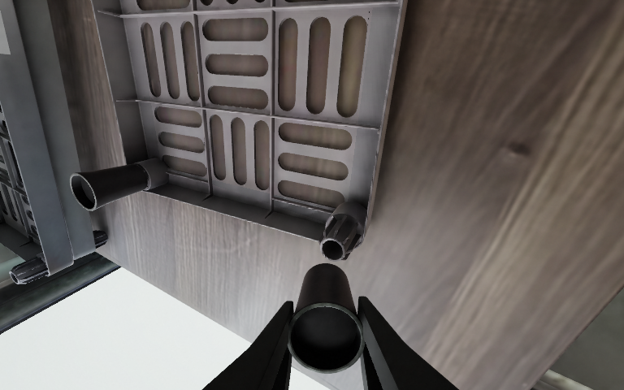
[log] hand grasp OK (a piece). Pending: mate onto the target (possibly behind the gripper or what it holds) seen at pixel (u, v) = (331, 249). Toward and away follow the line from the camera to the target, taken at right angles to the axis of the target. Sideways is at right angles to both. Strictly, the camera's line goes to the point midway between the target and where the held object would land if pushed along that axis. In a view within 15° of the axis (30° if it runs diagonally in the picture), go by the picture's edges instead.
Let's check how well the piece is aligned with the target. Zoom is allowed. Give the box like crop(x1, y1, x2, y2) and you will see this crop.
crop(220, 200, 410, 390)
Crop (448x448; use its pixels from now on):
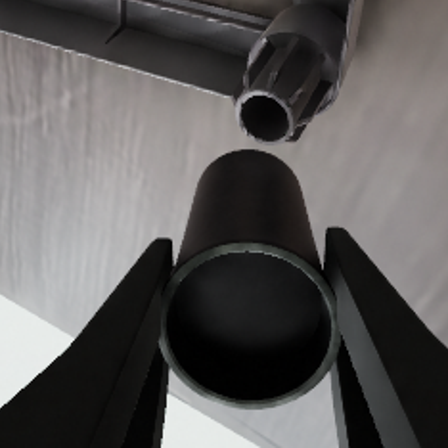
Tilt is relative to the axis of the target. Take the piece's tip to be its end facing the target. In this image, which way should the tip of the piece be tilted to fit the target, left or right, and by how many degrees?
Right, 13.0 degrees
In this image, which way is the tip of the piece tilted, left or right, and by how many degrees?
Left, 13.0 degrees
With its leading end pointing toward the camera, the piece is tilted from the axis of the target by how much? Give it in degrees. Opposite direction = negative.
-19.3
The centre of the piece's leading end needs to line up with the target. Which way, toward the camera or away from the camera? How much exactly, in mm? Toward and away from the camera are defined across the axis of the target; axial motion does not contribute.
Toward, 11 mm
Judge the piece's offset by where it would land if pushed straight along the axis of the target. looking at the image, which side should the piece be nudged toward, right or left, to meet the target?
left
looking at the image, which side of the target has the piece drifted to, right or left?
right
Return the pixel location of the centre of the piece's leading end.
(248, 196)
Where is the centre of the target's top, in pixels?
(263, 118)
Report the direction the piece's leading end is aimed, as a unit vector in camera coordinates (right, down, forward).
[0.05, -0.16, 0.99]
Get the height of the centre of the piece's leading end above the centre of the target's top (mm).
11 mm
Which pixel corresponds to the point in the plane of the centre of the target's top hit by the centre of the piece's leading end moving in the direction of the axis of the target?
(266, 165)
